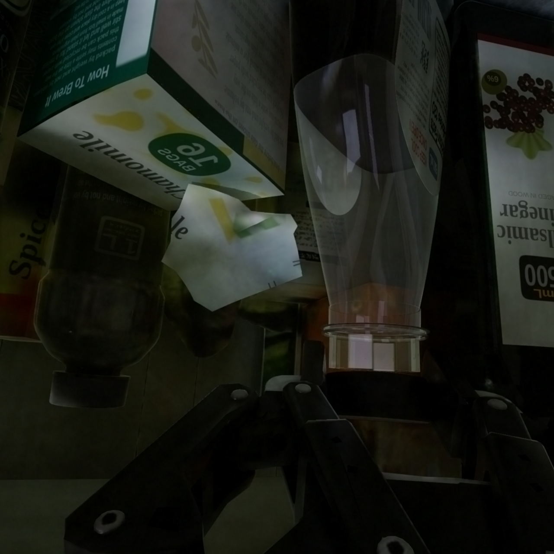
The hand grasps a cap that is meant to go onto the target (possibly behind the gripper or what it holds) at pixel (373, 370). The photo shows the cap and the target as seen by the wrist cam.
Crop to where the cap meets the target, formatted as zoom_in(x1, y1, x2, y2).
zoom_in(280, 310, 460, 490)
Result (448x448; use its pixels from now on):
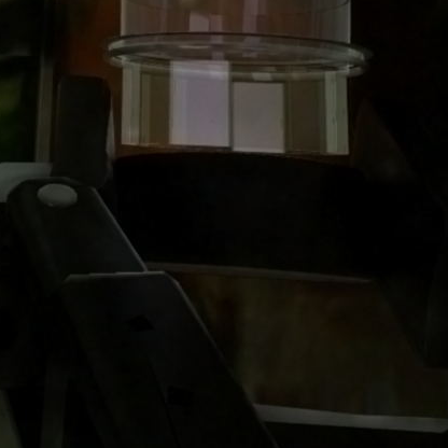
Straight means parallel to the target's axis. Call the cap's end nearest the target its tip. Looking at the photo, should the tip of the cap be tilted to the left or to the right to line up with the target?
To the right.
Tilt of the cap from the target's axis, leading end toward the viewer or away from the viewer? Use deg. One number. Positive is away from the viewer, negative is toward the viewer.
6
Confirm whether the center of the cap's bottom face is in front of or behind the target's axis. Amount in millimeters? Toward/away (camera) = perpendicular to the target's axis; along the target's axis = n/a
Hard to tell from this view: somewhere between 0.0 mm and 28.0 mm behind. A closer look or another angle would help.
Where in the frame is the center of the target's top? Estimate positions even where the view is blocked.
(231, 150)
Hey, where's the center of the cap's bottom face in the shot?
(233, 168)
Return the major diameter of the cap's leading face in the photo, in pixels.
257
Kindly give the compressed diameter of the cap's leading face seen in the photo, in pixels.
31
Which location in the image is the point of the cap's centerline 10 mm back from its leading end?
(234, 236)
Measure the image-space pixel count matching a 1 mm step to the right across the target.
6.8
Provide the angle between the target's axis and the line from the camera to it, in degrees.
89
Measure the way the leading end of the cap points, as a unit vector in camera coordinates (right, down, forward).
[0.06, -0.94, 0.34]
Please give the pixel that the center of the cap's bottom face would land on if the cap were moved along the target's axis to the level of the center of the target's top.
(233, 151)
